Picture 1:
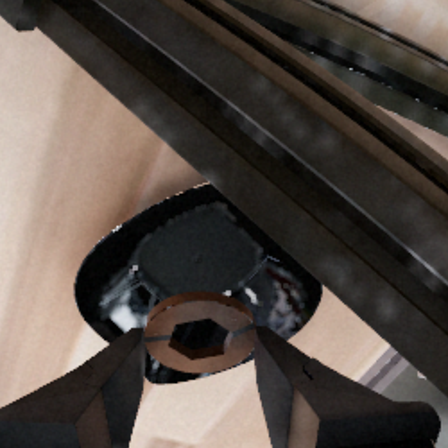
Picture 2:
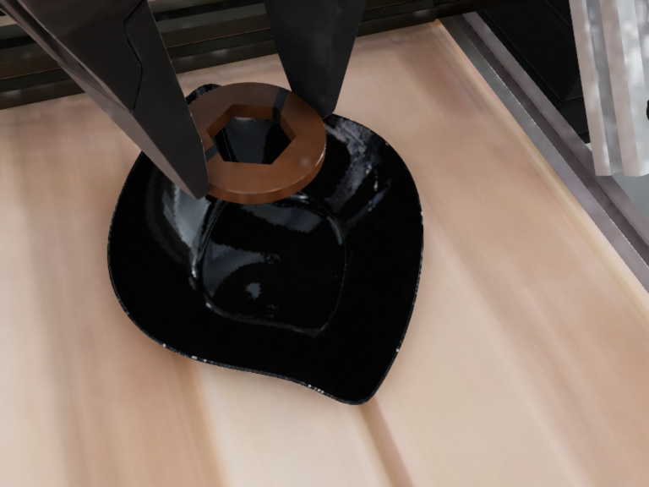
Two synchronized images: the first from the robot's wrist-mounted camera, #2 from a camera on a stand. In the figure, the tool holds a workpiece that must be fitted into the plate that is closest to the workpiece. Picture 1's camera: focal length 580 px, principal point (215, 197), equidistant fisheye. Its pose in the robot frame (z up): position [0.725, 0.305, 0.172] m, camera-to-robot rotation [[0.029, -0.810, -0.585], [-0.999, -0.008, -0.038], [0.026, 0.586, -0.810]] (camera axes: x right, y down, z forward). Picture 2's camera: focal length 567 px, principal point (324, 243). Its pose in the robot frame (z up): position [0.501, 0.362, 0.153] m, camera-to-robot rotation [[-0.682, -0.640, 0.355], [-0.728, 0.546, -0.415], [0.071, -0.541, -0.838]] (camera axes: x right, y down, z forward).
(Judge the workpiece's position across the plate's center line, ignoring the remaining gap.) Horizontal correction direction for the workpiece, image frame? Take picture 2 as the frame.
right
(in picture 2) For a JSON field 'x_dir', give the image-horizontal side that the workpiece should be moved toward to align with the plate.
right
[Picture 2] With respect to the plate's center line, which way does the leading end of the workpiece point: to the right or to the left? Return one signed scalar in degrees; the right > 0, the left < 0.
0
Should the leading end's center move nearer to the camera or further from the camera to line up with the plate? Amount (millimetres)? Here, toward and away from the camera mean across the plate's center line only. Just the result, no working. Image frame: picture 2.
6.5 mm nearer
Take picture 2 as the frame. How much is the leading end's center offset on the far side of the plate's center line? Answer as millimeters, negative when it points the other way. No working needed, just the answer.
6.5
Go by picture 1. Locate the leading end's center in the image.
(200, 329)
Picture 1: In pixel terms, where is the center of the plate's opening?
(198, 298)
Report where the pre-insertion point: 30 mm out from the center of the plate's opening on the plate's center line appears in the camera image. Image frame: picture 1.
(198, 363)
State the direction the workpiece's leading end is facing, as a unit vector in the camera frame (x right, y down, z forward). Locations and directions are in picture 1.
[-0.03, -0.59, 0.81]
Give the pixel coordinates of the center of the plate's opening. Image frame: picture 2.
(271, 217)
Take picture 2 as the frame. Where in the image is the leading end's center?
(252, 146)
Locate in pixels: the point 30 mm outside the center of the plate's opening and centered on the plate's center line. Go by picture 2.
(270, 142)
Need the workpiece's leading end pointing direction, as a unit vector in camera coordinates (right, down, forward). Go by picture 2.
[-0.08, 0.54, 0.84]
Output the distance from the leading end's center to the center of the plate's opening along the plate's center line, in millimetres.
21.8
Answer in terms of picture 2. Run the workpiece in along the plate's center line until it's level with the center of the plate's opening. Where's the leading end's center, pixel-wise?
(254, 198)
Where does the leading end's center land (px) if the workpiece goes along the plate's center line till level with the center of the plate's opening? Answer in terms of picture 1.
(199, 283)
